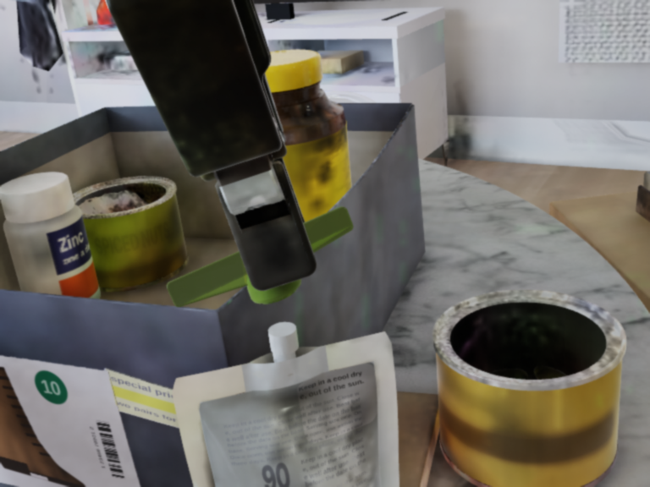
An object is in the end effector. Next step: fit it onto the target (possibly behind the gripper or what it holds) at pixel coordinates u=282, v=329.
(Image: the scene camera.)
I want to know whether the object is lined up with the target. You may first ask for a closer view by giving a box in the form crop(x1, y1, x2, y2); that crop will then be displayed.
crop(220, 260, 320, 360)
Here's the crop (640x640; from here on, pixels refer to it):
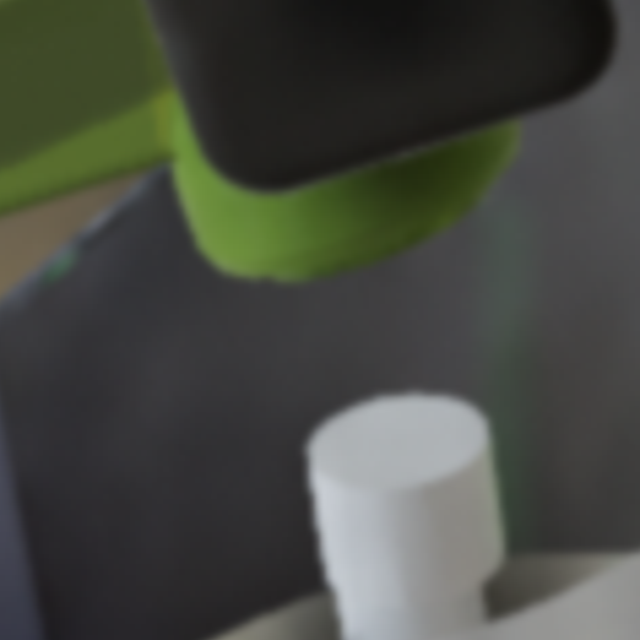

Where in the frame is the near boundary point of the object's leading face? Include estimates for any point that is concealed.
[378, 275]

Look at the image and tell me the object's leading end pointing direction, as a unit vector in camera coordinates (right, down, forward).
[0.35, 0.91, 0.24]

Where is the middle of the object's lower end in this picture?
[378, 224]

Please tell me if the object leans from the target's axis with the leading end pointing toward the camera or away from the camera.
toward

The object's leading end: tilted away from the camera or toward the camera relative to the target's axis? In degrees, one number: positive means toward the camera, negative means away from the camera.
10

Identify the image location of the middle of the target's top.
[397, 441]

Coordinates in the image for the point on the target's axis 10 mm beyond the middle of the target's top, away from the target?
[374, 276]

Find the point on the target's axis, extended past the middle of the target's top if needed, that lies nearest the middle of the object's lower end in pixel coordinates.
[367, 226]
